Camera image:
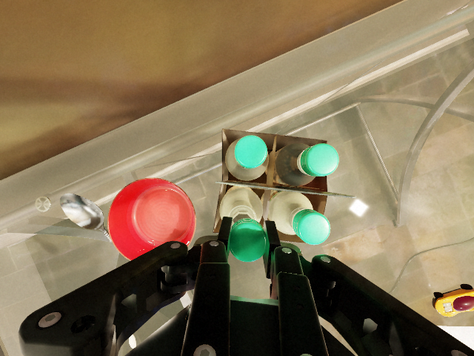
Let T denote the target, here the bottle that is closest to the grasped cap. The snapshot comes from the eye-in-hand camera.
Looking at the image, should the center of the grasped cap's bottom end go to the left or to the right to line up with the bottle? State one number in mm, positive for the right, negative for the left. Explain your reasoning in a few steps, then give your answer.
Leading end at (246, 235), bottle at (242, 224)
Gap along the axis ≈ 12.9 mm
Pushed straight on, it lands at (246, 230)
Its miss has a component of 3.6 px to the right
Scale that way ≈ 1.28 px/mm
Offset = 3.6 / 1.28 = 2.8 mm
Answer: -2.8
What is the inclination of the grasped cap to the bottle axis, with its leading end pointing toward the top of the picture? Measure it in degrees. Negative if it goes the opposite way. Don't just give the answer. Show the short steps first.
Leading end at (246, 235)
10 mm back along its center line: (247, 239)
If it were straight, that would be at (247, 240)
The difference has a component of 0.5 px toward the top of the picture
At about 1.48 px/mm, that's 0.5 / 1.48 = 0.3 mm
Its rear end leans asin(0.3 / 10) = 2° that way, so its leading end points toward the bottom of the picture
Answer: -2
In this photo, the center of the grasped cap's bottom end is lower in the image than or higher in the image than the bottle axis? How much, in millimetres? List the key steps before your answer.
Leading end at (246, 235), bottle at (242, 224)
Gap along the axis ≈ 12.9 mm
Pushed straight on, it lands at (246, 230)
Its miss has a component of 6.7 px toward the bottom of the picture
Scale that way ≈ 1.27 px/mm
Offset = 6.7 / 1.27 = 5.3 mm
Answer: Lower, 5.3 mm
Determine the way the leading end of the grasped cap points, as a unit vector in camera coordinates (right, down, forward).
[0.01, 0.02, 1.00]
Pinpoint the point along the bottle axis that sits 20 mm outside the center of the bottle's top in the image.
(243, 231)
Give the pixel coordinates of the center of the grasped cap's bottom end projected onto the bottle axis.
(243, 228)
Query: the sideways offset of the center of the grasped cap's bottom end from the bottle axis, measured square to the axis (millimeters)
6.0 mm
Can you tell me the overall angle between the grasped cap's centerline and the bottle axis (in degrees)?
2 degrees
